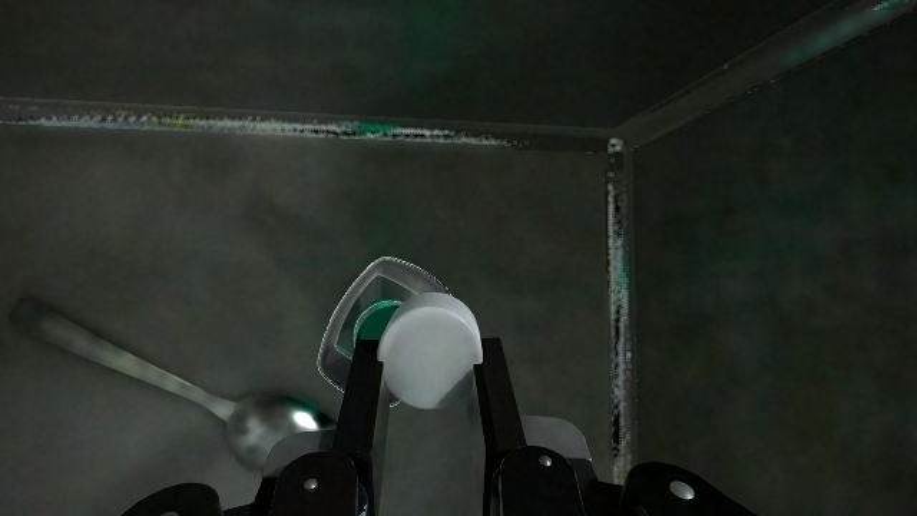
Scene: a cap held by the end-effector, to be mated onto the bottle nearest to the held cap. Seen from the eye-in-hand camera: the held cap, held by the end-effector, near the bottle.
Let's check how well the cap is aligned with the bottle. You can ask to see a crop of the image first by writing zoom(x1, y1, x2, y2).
zoom(220, 190, 500, 470)
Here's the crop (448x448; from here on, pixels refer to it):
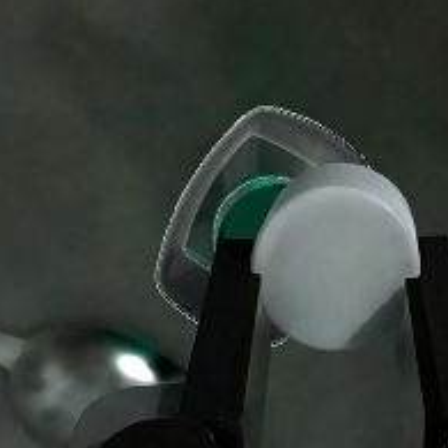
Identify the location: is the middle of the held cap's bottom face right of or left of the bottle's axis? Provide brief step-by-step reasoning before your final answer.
Leading end at (340, 236), bottle at (280, 246)
Gap along the axis ≈ 5.1 mm
Pushed straight on, it lands at (335, 232)
Its miss has a component of 55.6 px right
Scale that way ≈ 6.17 px/mm
Offset = 55.6 / 6.17 = 9.0 mm
So: right
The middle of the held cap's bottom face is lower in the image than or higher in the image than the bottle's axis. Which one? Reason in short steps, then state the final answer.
Leading end at (340, 236), bottle at (280, 246)
Gap along the axis ≈ 5.1 mm
Pushed straight on, it lands at (335, 232)
Its miss has a component of 13.2 px up in the image
Scale that way ≈ 6.22 px/mm
Offset = 13.2 / 6.22 = 2.1 mm
So: higher
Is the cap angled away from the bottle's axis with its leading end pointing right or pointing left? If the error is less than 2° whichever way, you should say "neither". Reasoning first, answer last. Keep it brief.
Leading end at (340, 236)
10 mm back along its center line: (337, 254)
If it were straight, that would be at (351, 244)
The difference has a component of 13.6 px left
At about 6.82 px/mm, that's 13.6 / 6.82 = 2.0 mm
Its rear end leans asin(2.0 / 10) = 12° that way, so its leading end points right
So: right
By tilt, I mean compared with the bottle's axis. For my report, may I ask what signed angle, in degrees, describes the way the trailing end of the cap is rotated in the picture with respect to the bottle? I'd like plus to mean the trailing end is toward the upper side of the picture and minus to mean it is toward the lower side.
-8°
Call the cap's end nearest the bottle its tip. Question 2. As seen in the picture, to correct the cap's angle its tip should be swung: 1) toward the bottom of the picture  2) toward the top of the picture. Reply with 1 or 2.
1
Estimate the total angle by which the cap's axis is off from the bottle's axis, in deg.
14°
